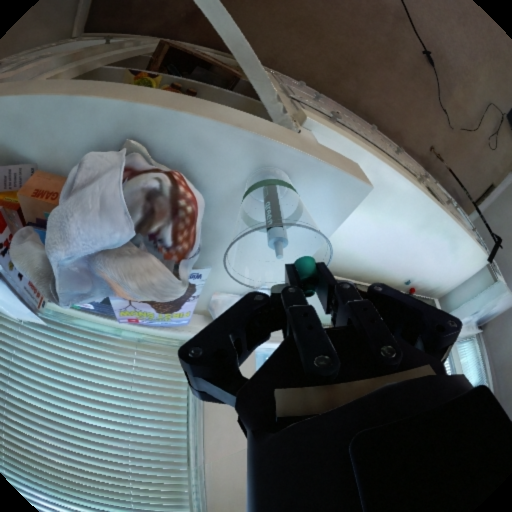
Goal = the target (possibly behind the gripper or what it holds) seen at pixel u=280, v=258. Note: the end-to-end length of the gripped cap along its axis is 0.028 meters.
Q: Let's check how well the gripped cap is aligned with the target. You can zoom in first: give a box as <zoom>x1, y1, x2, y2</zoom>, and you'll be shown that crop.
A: <zoom>250, 210, 350, 310</zoom>
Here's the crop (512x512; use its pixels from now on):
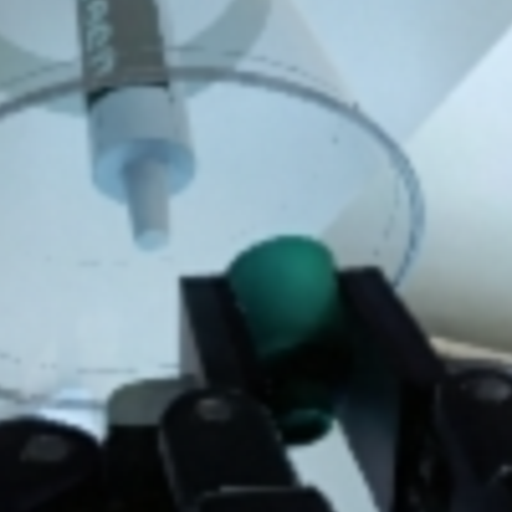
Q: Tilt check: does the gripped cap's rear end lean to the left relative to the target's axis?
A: Yes
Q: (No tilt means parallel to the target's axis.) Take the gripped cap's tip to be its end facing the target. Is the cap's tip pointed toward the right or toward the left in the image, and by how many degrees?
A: Toward the right, 3°
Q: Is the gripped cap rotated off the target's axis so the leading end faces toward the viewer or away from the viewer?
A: Away
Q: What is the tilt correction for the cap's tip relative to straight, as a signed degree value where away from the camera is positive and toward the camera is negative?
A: -5°
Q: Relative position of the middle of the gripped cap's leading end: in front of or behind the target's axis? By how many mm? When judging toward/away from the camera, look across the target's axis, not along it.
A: 6.3 mm in front
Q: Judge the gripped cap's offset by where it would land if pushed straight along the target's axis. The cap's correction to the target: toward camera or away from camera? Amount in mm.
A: Away from camera, 6.3 mm.
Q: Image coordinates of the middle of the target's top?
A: (153, 247)
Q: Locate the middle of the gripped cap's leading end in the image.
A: (277, 272)
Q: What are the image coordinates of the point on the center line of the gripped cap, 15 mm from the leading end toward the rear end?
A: (288, 354)
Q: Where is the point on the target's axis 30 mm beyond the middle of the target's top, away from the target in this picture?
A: (174, 412)
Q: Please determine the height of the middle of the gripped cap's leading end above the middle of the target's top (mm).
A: 13.0
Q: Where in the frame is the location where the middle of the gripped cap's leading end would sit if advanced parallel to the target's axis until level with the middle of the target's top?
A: (263, 204)
